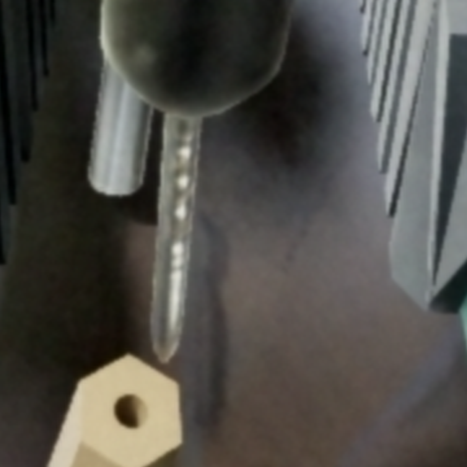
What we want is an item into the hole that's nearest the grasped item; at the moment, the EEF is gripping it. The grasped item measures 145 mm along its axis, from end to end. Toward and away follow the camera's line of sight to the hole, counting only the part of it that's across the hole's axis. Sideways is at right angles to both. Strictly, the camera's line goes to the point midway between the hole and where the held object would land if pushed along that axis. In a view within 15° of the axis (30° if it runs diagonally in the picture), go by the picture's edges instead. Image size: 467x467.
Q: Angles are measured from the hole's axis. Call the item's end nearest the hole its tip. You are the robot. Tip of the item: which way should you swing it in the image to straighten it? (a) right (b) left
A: b

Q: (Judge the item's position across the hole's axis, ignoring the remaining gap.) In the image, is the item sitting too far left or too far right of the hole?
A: Right

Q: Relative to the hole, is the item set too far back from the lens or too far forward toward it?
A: Too far back from the lens, 2.8 mm.

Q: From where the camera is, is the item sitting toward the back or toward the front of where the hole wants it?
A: back

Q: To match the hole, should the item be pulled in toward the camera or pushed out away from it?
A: Pulled in
